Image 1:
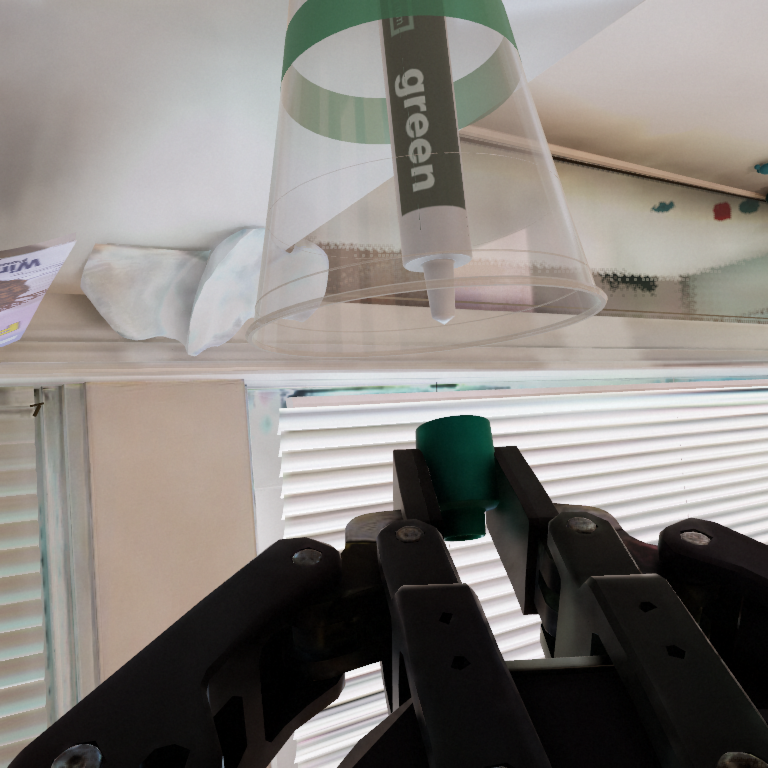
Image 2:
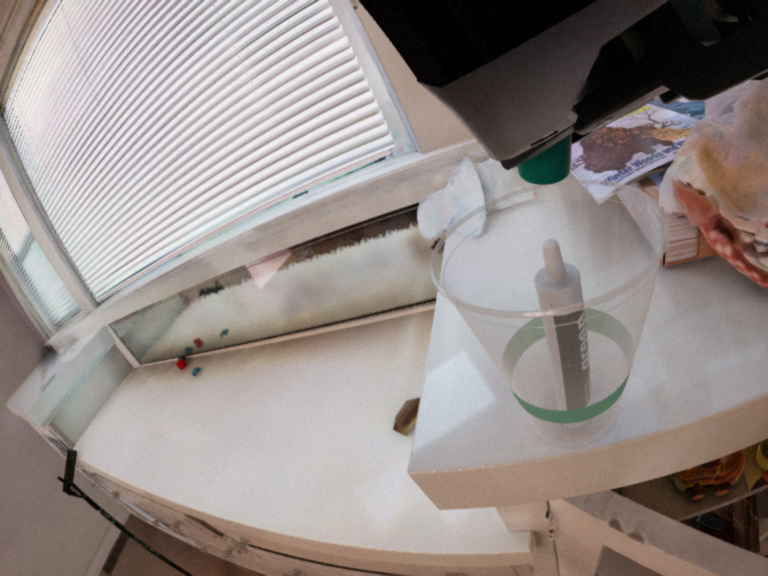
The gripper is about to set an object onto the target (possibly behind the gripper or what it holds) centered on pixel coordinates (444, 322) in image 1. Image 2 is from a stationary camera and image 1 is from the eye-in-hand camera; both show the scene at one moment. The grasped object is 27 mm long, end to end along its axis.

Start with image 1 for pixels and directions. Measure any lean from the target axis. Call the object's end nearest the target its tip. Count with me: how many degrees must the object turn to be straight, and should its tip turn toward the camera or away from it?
16 degrees, toward the camera.
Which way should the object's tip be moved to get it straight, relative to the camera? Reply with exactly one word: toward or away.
toward
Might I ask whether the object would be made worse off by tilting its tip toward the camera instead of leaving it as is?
No
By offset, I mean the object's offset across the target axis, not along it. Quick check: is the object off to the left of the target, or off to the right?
It's off to the left.
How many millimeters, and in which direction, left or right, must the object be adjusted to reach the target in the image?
1 mm, right
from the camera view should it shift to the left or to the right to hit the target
to the right
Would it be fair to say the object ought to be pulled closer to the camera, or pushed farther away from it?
pushed
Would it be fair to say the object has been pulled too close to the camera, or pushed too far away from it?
pulled
